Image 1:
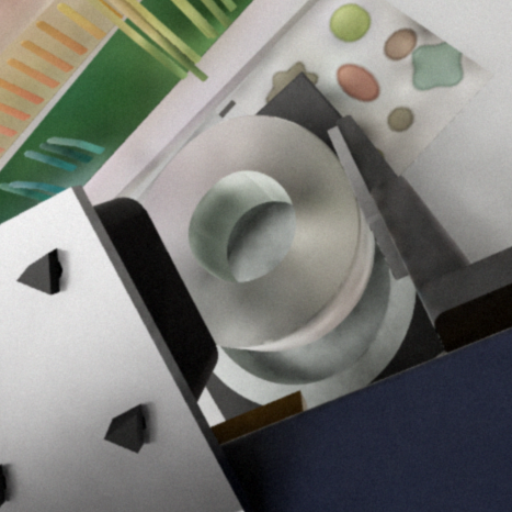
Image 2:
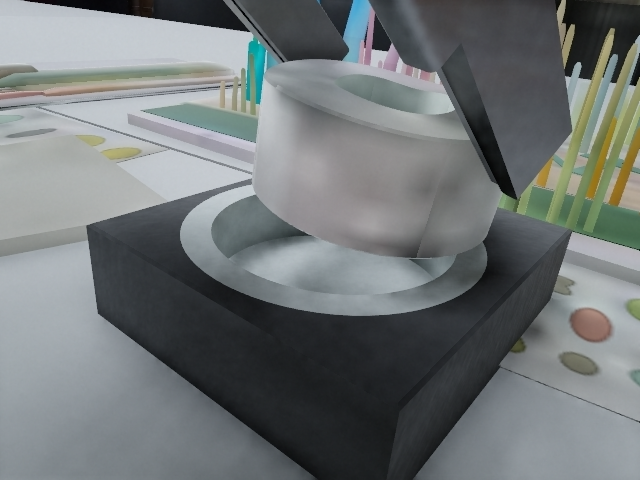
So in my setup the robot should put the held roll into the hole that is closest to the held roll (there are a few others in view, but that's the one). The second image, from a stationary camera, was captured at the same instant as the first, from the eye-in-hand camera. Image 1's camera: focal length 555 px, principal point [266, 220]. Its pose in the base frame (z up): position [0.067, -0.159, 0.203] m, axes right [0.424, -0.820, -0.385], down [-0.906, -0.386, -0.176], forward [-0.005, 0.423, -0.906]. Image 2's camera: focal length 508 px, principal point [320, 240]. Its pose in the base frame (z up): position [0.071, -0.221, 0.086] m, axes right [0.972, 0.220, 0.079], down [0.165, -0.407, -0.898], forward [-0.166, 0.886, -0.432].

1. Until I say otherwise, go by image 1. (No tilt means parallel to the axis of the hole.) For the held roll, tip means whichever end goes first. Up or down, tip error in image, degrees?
Down 5°
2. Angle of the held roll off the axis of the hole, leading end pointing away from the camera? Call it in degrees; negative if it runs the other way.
3
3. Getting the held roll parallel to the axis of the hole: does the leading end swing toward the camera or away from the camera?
Toward
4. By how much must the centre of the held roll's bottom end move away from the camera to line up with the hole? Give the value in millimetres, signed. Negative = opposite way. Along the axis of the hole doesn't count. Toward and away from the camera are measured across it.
-5.5
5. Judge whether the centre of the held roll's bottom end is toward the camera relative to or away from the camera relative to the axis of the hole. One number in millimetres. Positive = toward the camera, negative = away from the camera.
-5.5
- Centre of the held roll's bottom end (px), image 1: [272, 247]
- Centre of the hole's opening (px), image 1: [289, 281]
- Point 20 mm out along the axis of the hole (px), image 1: [266, 276]
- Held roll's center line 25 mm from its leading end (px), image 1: [245, 229]
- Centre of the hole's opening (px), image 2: [334, 230]
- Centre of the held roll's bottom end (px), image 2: [370, 196]
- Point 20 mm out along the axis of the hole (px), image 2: [341, 160]
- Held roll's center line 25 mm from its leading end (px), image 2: [391, 107]
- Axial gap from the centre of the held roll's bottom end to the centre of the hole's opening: 8.8 mm
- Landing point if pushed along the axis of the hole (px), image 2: [366, 225]
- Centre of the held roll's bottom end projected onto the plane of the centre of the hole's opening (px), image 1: [282, 251]
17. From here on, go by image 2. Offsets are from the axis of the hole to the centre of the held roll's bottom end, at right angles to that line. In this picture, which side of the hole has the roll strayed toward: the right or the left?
It has strayed toward the right.
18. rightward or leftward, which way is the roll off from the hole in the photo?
rightward
